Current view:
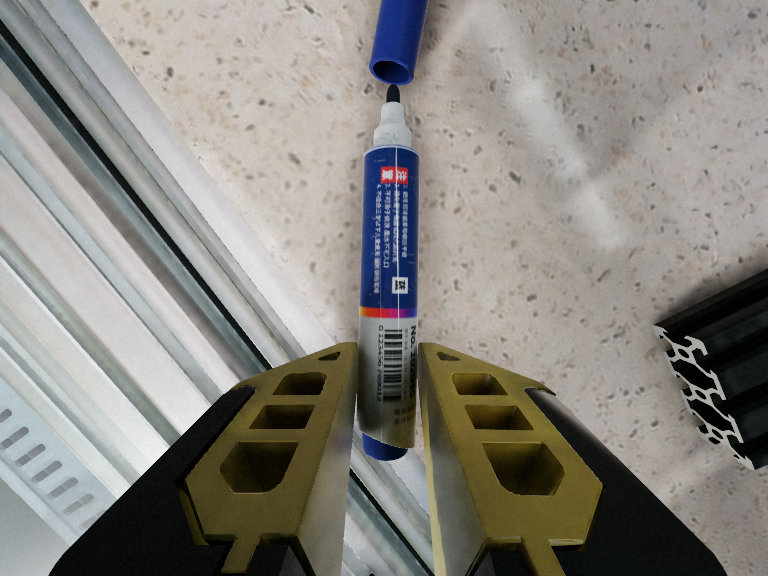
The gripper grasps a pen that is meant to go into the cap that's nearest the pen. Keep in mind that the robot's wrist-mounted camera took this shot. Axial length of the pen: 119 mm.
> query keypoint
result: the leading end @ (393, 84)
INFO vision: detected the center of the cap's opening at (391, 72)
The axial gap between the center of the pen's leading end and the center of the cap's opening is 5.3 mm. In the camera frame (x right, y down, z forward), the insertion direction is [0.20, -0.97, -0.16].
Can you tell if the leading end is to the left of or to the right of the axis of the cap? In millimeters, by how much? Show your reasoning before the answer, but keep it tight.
Leading end at (393, 84), cap at (391, 72)
Gap along the axis ≈ 5.3 mm
Pushed straight in, it lands at (396, 67)
Its miss has a component of 4.2 px to the right
Scale that way ≈ 3.04 px/mm
Offset = 4.2 / 3.04 = 1.4 mm
Answer: 1.4 mm right
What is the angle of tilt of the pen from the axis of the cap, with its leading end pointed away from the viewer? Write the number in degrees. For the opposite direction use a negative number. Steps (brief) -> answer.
If it were straight, the pen would be seen about 65° from end-on
It's seen about 55° from end-on
Its back end leans 65 - 55 = 10° toward the viewer, so its leading end points away from the viewer
Answer: 10
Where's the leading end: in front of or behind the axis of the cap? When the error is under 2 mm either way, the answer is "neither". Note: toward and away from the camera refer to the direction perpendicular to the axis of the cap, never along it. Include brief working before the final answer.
Leading end at (393, 84), cap at (391, 72)
Gap along the axis ≈ 5.3 mm
Pushed straight in, it lands at (396, 67)
Its miss has a component of 7.1 px toward the viewer
Scale that way ≈ 1.73 px/mm
Offset = 7.1 / 1.73 = 4.1 mm
Answer: In front
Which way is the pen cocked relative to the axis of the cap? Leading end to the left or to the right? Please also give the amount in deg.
9° left
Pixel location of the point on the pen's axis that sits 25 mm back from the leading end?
(391, 161)
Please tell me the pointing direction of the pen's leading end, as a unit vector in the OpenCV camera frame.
[0.02, -1.00, 0.00]
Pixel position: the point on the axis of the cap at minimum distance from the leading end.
(388, 89)
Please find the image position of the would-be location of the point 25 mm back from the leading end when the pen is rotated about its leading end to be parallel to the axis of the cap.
(378, 163)
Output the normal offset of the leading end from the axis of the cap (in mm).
4.4
